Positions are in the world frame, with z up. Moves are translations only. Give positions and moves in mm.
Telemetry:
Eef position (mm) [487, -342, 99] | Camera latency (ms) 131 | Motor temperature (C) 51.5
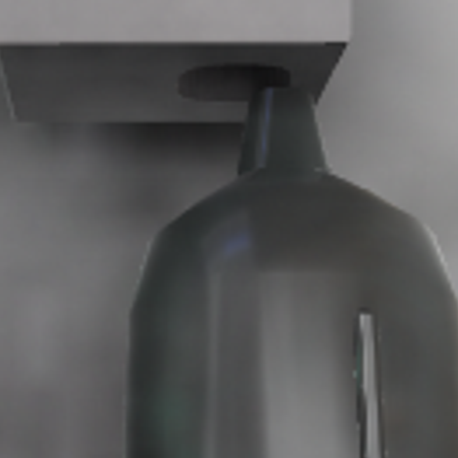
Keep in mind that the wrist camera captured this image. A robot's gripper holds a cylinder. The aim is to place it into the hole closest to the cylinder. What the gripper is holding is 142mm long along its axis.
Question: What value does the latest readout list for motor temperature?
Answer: 51.5 C

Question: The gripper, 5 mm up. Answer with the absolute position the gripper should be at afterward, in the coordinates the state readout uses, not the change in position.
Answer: [487, -342, 104]
